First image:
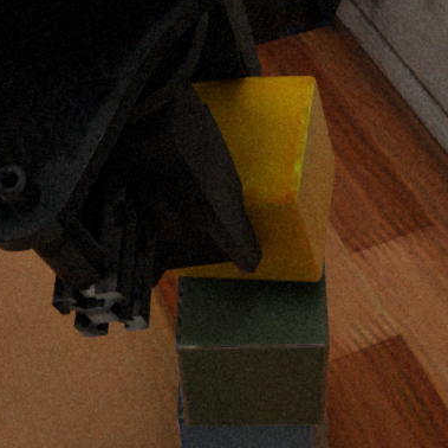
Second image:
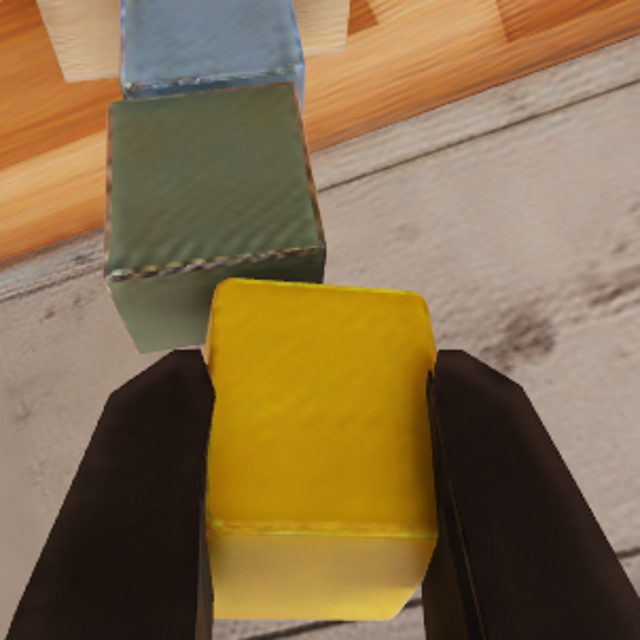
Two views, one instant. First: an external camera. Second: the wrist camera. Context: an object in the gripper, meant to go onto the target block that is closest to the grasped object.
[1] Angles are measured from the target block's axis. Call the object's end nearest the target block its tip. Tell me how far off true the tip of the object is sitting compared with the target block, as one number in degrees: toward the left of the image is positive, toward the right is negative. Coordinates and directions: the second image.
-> -7°

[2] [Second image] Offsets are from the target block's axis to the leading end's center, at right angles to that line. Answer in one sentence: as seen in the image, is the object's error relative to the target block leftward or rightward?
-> Its error is rightward.

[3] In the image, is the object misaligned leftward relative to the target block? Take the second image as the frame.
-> No

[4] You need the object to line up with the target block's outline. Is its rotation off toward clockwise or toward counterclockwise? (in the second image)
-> It's off toward clockwise.

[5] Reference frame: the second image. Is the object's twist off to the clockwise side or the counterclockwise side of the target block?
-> clockwise

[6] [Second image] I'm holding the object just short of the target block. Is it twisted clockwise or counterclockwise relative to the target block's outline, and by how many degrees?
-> Clockwise, 10 degrees.

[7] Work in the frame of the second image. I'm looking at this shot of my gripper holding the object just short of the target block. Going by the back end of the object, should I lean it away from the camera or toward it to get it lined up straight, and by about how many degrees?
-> Away from the camera, 11°

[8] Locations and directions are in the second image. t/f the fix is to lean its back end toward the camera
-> false

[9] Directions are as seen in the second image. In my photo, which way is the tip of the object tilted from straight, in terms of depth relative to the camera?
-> Away from the camera

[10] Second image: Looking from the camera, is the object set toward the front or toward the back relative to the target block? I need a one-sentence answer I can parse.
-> It is set toward the back.

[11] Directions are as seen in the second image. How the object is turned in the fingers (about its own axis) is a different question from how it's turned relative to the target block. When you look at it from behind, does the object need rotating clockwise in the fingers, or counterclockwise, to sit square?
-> counterclockwise
